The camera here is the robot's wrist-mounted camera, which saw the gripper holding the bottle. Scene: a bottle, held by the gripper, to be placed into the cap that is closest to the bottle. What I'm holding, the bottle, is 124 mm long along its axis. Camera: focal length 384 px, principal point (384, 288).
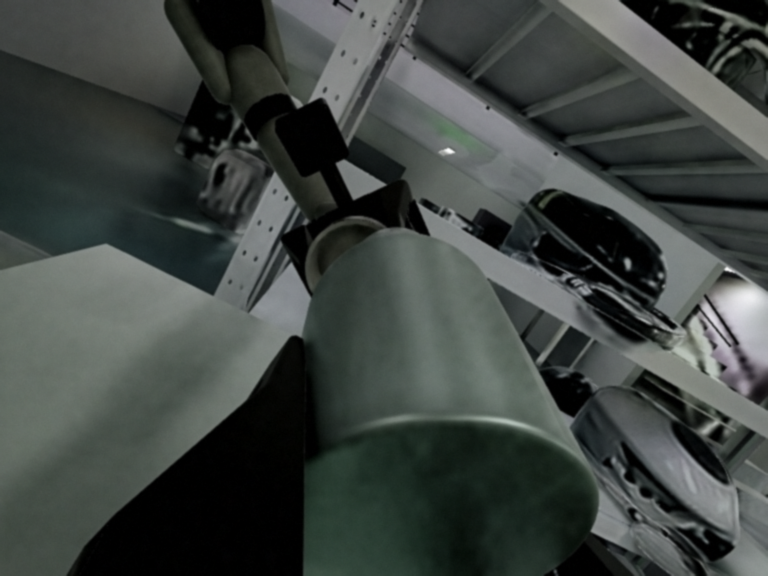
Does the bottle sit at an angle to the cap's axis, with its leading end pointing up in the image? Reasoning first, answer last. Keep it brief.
Leading end at (395, 267)
50 mm back along its center line: (402, 328)
If it were straight, that would be at (402, 295)
The difference has a component of 34.2 px down in the image
At about 2.56 px/mm, that's 34.2 / 2.56 = 13.4 mm
Its tail end leans asin(13.4 / 50) = 16° that way, so its leading end points up in the image
Final answer: yes

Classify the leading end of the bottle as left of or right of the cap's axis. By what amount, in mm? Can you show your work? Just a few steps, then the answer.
Leading end at (395, 267), cap at (355, 270)
Gap along the axis ≈ 8.8 mm
Pushed straight in, it lands at (394, 264)
Its miss has a component of 38.8 px right
Scale that way ≈ 1.95 px/mm
Offset = 38.8 / 1.95 = 19.9 mm
Final answer: right, 19.9 mm

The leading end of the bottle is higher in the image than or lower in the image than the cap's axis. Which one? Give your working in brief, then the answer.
Leading end at (395, 267), cap at (355, 270)
Gap along the axis ≈ 8.8 mm
Pushed straight in, it lands at (394, 264)
Its miss has a component of 5.7 px up in the image
Scale that way ≈ 1.91 px/mm
Offset = 5.7 / 1.91 = 3.0 mm
Final answer: higher

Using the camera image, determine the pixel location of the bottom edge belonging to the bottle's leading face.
(394, 303)

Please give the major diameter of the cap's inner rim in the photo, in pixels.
92 px

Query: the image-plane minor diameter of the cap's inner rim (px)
89 px

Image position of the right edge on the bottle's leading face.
(437, 267)

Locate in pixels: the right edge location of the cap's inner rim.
(401, 269)
